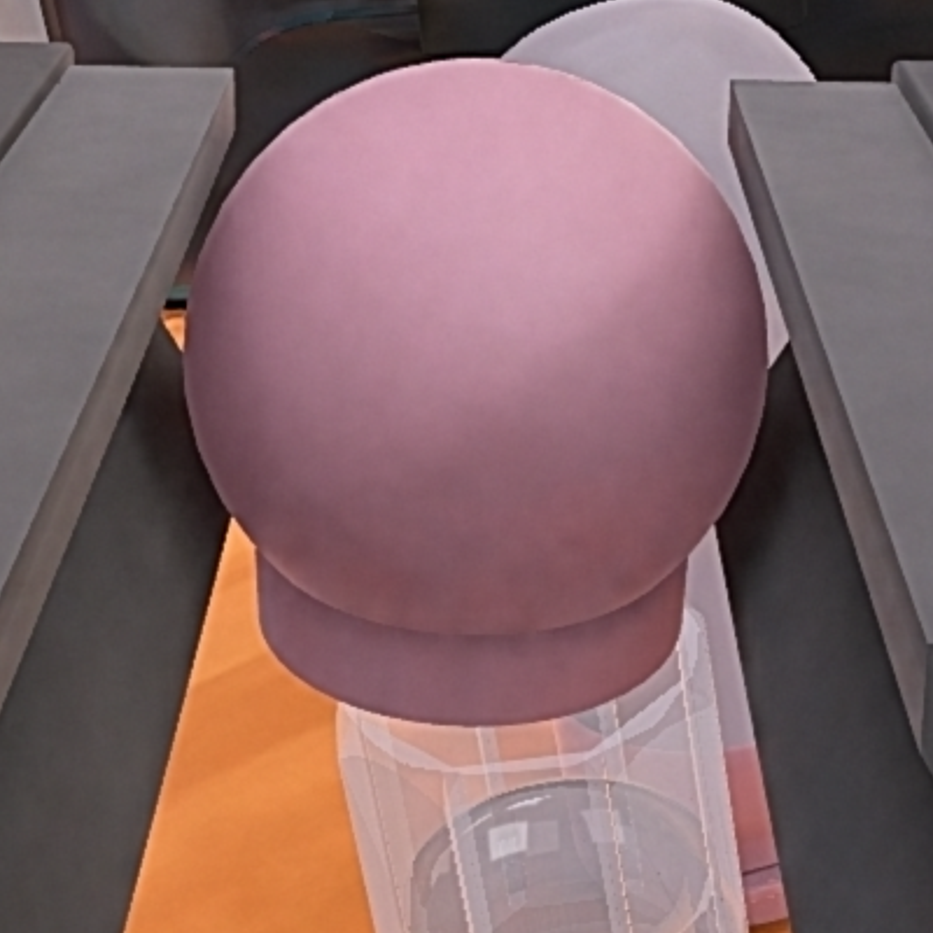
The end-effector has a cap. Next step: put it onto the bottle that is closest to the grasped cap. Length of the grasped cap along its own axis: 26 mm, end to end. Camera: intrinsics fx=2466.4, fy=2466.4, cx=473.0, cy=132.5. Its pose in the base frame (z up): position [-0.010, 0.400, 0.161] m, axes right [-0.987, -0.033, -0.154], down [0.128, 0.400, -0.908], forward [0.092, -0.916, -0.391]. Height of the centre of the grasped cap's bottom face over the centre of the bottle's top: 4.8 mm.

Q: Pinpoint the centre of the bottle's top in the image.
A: [519, 660]
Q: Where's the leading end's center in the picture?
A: [470, 610]
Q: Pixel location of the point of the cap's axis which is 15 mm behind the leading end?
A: [476, 308]
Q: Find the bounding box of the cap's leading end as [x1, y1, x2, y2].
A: [257, 508, 682, 731]
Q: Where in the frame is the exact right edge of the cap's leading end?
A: [680, 604]
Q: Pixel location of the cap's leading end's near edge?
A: [492, 731]
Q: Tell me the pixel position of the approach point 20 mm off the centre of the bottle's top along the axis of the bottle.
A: [452, 284]
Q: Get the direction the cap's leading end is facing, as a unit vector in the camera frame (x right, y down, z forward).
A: [-0.02, 0.94, 0.34]
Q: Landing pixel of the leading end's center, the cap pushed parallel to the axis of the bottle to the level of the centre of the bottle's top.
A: [486, 697]
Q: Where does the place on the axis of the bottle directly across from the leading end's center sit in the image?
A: [504, 574]
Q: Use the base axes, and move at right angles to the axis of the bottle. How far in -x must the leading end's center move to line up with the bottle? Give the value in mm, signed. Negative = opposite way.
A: 1.5
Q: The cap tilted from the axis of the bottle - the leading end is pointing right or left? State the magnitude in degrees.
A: 10° left
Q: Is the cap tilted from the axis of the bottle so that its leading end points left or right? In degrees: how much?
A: 10° left
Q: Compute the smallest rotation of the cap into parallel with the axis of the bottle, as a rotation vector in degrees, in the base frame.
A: [-4, 10, 0]
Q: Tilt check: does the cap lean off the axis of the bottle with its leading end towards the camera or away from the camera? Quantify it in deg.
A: 2° towards
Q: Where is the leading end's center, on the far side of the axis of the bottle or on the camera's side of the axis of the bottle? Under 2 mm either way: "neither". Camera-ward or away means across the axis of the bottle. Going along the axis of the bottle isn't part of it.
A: camera's side
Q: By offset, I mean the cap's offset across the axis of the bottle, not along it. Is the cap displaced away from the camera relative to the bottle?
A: No
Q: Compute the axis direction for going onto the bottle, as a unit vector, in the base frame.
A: [0.00, 0.00, -1.00]
